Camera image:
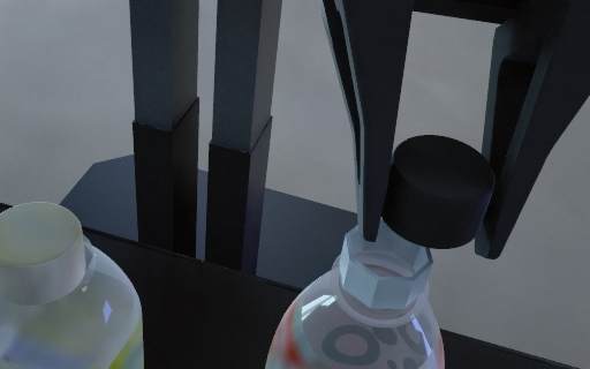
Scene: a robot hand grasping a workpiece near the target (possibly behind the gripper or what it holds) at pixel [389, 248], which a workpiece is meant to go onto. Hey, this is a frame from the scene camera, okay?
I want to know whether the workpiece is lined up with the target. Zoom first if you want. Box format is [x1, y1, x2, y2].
[320, 100, 540, 320]
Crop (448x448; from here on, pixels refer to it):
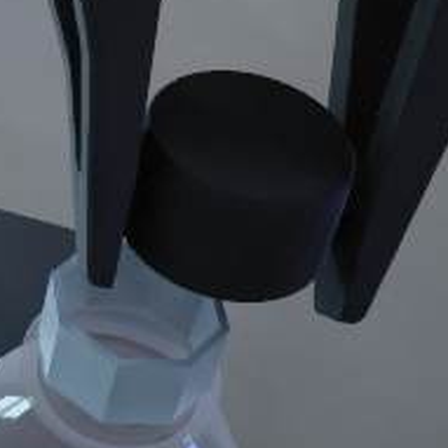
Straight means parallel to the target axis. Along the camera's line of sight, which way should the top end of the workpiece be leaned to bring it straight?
Toward the camera
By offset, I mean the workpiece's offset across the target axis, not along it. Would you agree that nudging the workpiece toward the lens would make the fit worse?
No
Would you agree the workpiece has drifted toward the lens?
No
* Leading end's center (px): [221, 224]
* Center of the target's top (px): [140, 300]
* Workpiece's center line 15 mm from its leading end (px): [247, 139]
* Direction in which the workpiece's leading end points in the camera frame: [-0.12, 0.79, 0.60]
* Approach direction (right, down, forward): [-0.11, 0.75, 0.65]
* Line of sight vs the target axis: 46°
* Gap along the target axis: 15.6 mm
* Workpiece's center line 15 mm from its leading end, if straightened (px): [247, 143]
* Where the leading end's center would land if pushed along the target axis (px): [197, 300]
